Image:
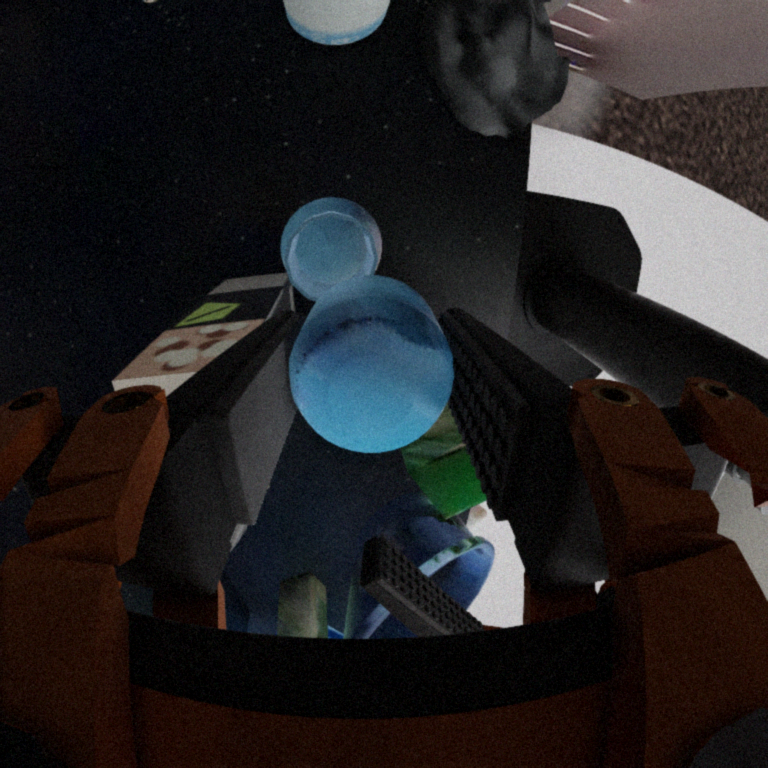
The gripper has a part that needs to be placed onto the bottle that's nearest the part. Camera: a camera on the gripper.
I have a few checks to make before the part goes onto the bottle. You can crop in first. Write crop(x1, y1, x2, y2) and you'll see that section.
crop(210, 130, 490, 410)
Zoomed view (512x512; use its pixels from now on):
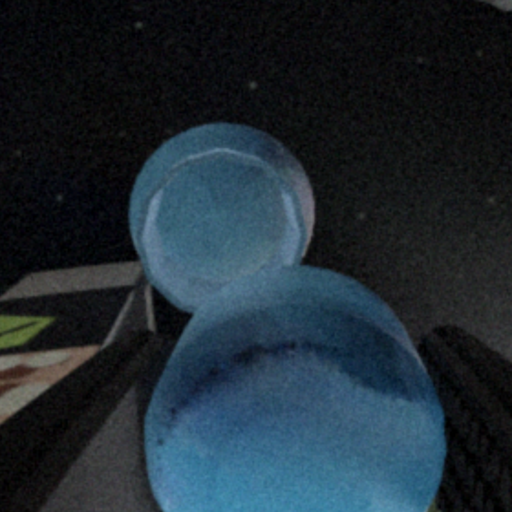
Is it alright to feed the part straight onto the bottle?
No. Swing the part's tail end 5 degrees right, pivoting on its leading end. Shift the part 10.6 mm left and 19.3 mm up in the image. Then guide it straight on.
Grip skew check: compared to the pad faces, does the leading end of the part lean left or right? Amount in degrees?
0 degrees
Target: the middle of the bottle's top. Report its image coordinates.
(221, 236)
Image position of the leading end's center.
(294, 387)
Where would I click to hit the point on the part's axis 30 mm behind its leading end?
(295, 475)
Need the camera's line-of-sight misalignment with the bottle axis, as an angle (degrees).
8 degrees
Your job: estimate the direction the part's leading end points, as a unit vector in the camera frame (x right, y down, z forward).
[-0.03, -0.44, 0.90]
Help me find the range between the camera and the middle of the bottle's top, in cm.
13.8 cm
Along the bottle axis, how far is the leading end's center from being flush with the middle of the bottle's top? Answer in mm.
Can't tell exactly when looking along the axis: roughly 20 to 35 mm. A side view would help.
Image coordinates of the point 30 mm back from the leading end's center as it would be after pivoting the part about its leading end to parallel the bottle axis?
(319, 476)
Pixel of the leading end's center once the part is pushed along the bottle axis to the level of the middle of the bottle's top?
(278, 330)
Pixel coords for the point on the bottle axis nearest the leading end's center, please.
(220, 268)
